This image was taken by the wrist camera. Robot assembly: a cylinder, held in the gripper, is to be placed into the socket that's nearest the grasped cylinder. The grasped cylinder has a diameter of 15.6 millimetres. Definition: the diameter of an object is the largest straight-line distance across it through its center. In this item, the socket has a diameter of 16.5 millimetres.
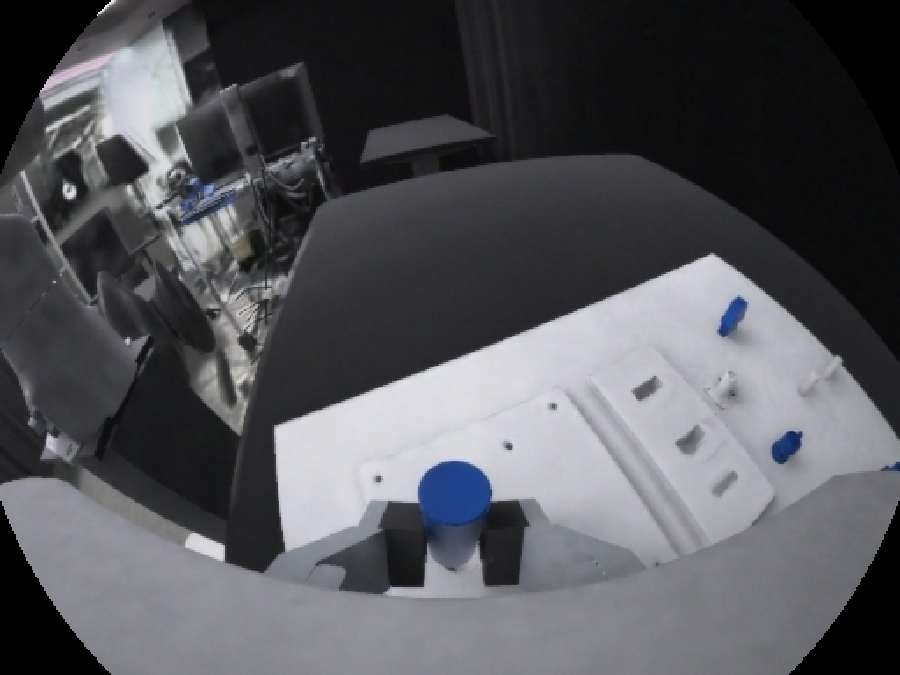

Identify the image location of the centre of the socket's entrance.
[459, 552]
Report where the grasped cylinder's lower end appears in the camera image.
[451, 546]
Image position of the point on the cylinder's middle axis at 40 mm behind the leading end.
[454, 506]
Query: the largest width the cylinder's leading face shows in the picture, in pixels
47 px
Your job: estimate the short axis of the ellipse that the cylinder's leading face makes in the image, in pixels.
42 px
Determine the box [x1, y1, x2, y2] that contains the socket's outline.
[438, 533, 480, 572]
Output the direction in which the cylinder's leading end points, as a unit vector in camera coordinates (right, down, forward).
[-0.01, 0.77, 0.64]
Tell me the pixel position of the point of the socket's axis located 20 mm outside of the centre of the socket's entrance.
[452, 545]
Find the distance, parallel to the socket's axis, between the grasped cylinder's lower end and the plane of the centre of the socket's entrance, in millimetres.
Hard to tell from nearly end-on: roughly 14 to 29 mm. A look from the side would help.
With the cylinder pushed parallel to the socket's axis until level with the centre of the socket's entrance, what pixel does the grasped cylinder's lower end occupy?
[459, 554]
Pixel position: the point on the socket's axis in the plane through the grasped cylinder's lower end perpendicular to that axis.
[451, 544]
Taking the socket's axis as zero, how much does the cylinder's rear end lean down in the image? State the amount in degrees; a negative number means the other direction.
-5
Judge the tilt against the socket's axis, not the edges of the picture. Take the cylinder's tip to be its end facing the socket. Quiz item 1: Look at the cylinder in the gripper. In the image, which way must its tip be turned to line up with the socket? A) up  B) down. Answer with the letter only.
A
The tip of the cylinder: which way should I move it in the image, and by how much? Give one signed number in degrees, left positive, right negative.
-9°
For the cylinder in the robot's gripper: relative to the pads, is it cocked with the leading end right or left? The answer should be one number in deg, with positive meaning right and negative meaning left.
0
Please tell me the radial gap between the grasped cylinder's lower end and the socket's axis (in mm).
0.5 mm
